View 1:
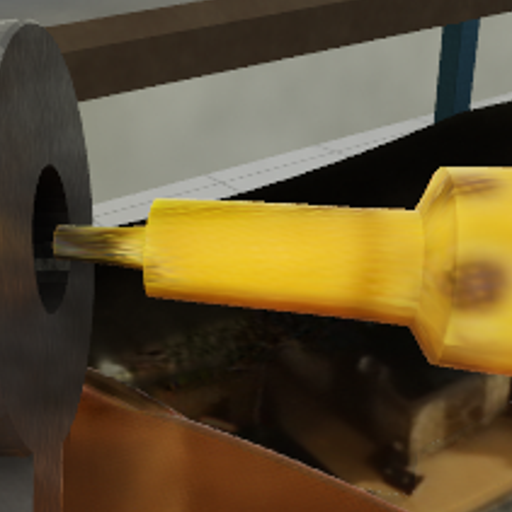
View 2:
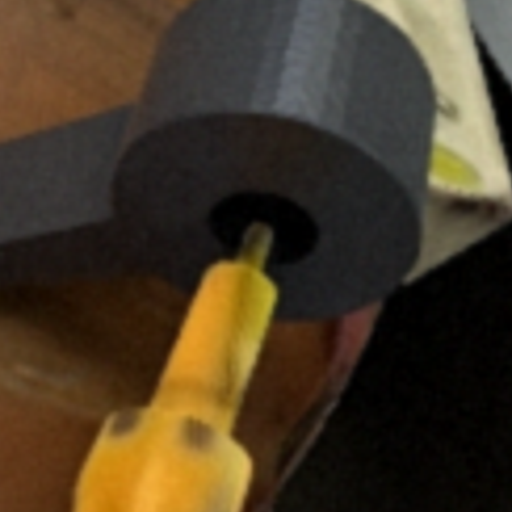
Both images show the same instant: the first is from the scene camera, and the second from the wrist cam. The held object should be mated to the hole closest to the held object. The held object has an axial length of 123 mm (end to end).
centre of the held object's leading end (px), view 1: (58,242)
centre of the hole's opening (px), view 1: (53,240)
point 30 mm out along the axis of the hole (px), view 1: (323,233)
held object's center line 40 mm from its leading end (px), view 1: (432,264)
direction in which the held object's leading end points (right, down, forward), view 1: [-0.97, -0.06, 0.24]
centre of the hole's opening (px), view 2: (263,230)
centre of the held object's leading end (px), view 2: (260,232)
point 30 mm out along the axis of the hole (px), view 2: (227,391)
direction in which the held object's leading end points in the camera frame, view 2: [0.27, -0.82, 0.51]
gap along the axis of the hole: 0.6 mm
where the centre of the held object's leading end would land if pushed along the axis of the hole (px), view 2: (261,229)
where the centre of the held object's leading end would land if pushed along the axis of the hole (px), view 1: (52,242)
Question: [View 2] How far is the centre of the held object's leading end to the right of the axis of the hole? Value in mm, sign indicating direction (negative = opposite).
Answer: -0.3
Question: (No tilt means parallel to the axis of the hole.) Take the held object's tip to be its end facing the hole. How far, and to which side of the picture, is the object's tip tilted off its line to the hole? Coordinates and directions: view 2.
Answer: 6° to the right
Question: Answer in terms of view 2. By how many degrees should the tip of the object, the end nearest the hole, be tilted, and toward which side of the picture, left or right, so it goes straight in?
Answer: 6° to the left
